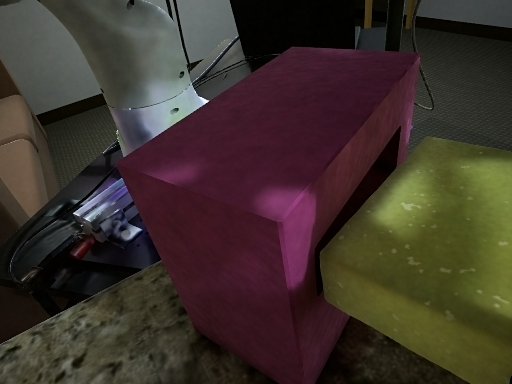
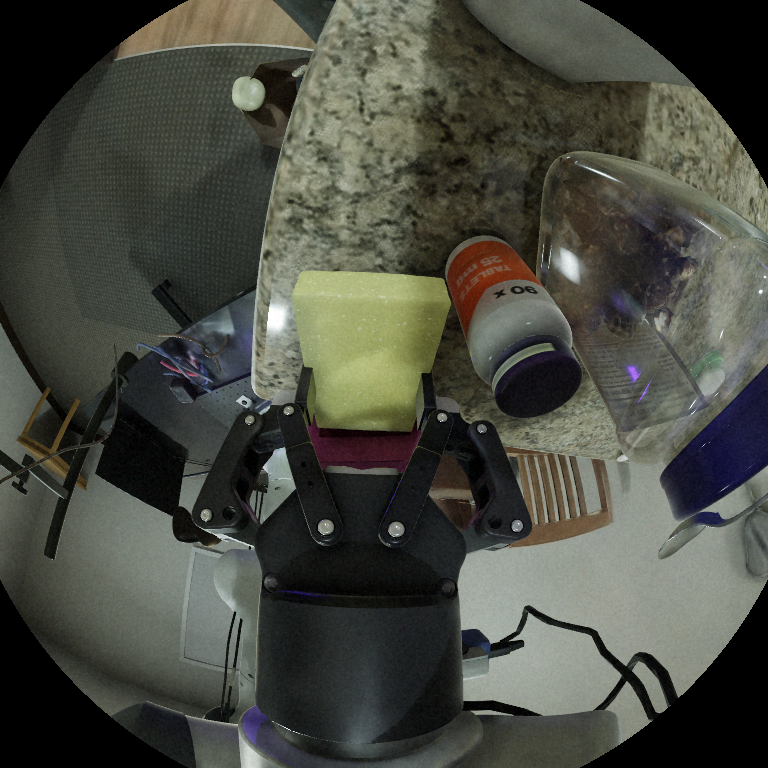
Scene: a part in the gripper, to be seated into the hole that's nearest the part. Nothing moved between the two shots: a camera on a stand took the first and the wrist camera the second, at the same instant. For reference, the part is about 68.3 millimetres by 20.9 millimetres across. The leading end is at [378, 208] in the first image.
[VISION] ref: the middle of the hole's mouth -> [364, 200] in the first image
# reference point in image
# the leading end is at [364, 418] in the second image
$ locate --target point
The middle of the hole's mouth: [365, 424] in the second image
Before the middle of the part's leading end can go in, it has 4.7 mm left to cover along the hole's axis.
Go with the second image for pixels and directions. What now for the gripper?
Tilt the part's rear end 7 degrees left and 5 degrees away from the camera, pivoting on its leading end. Shift the part 1.7 mm toward the camera. Then slide it straight in.
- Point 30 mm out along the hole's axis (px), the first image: [467, 229]
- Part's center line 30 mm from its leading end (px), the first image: [482, 243]
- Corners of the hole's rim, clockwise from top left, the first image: [401, 123], [396, 170], [317, 299], [313, 249]
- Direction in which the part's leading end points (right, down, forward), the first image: [-0.72, -0.29, 0.63]
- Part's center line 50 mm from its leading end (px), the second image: [366, 375]
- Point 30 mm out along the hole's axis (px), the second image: [360, 399]
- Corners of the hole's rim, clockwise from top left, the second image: [321, 413], [411, 410], [413, 435], [318, 437]
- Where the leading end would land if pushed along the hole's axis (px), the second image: [365, 422]
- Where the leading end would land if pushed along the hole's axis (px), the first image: [364, 204]

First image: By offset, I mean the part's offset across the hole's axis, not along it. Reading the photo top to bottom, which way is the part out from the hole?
Toward the bottom

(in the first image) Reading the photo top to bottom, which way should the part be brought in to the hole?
Toward the top
